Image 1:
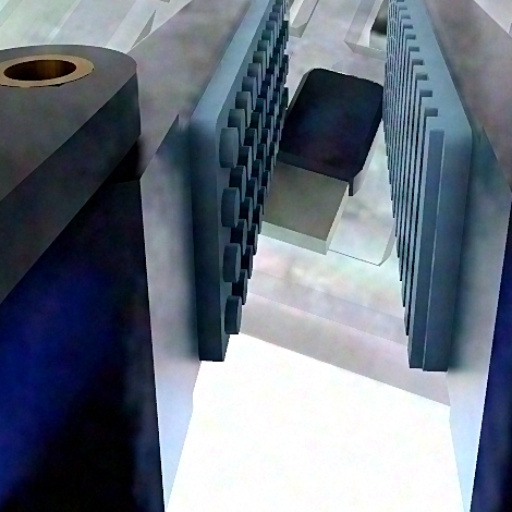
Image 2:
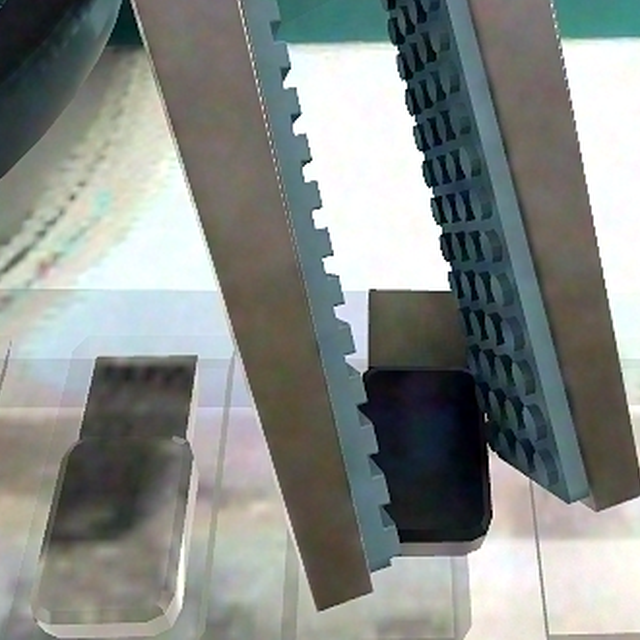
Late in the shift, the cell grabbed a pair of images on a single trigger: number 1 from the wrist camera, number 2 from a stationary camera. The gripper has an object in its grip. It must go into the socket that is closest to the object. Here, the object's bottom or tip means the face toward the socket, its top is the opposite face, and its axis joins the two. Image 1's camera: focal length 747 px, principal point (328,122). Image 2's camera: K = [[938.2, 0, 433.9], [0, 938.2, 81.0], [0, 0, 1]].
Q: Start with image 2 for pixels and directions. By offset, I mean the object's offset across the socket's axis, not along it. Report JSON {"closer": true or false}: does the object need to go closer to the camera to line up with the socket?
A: {"closer": true}
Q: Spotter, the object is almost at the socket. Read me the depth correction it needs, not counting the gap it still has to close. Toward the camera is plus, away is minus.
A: +5.9 mm
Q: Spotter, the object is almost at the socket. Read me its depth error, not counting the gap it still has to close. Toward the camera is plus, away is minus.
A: -5.9 mm
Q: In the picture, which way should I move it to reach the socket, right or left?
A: left
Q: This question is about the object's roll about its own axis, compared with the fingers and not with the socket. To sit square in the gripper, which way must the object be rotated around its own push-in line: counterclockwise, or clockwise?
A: It must be rotated counterclockwise, by 17 degrees.
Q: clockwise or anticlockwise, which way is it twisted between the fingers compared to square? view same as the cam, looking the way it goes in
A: clockwise
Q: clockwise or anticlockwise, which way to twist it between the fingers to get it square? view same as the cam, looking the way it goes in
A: anticlockwise
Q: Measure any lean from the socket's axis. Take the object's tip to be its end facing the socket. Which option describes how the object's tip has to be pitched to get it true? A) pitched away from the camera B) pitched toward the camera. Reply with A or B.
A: B
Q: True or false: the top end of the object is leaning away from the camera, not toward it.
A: False
